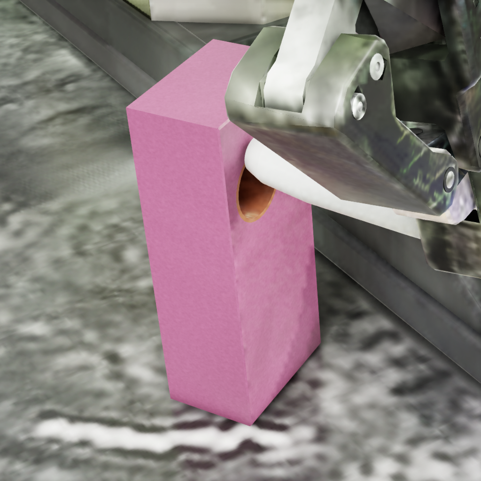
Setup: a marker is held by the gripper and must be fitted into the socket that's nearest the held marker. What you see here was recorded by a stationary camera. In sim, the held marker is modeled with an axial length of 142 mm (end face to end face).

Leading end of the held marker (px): (253, 152)
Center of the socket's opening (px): (258, 183)
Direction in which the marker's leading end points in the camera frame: [-0.85, -0.27, 0.44]
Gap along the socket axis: 1 mm
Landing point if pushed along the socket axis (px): (250, 151)
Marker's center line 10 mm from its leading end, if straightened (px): (283, 159)
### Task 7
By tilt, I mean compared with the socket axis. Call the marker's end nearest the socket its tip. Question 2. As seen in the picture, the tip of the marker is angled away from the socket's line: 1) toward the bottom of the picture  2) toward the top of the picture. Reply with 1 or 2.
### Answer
2
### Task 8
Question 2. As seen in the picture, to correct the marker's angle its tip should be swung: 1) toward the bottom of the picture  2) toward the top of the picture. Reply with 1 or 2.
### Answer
1
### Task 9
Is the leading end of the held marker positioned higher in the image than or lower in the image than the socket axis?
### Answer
Higher
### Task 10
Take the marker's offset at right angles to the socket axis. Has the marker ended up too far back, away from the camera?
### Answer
No
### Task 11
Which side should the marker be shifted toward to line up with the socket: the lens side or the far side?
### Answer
the far side
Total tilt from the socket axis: 3°
